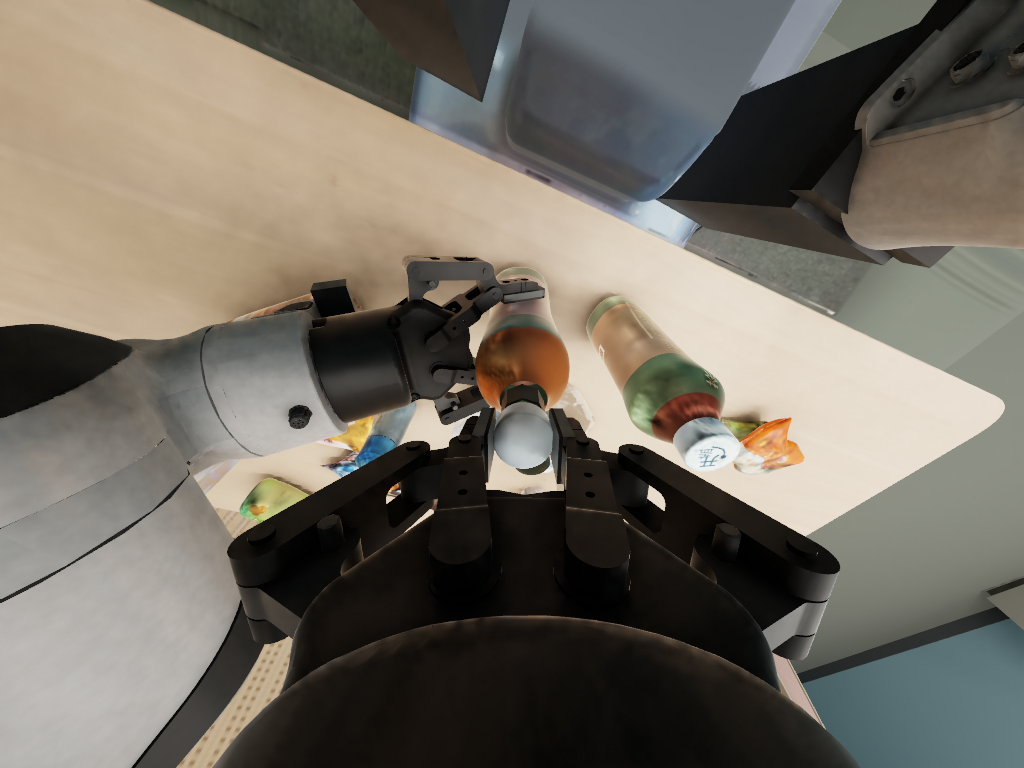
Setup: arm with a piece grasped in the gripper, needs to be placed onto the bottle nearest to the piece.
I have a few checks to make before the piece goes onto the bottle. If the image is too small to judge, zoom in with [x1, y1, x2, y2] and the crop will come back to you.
[470, 380, 580, 490]
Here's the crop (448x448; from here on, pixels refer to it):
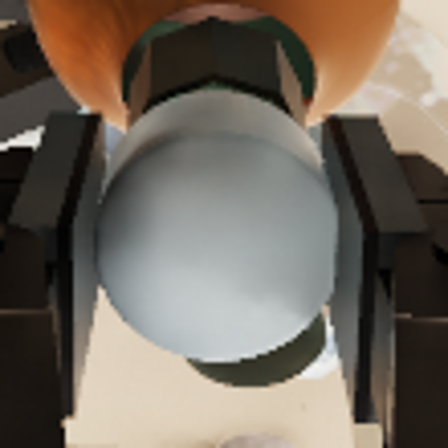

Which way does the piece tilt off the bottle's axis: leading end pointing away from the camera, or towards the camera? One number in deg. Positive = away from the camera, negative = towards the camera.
19

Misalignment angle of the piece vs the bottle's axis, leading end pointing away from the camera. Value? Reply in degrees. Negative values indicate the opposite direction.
19

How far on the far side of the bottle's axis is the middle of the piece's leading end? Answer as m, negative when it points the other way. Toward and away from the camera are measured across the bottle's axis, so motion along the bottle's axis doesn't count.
0.0033

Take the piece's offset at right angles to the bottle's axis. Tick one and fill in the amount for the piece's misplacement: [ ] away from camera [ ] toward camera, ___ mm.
Away from camera, 3.3 mm
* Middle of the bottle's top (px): (217, 147)
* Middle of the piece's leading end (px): (215, 195)
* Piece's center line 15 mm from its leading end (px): (217, 244)
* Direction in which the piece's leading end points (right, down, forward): [0.02, -0.24, 0.97]
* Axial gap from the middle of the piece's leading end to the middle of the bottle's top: 0.0059 m
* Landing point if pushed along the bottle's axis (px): (214, 166)
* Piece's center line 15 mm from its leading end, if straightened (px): (218, 279)
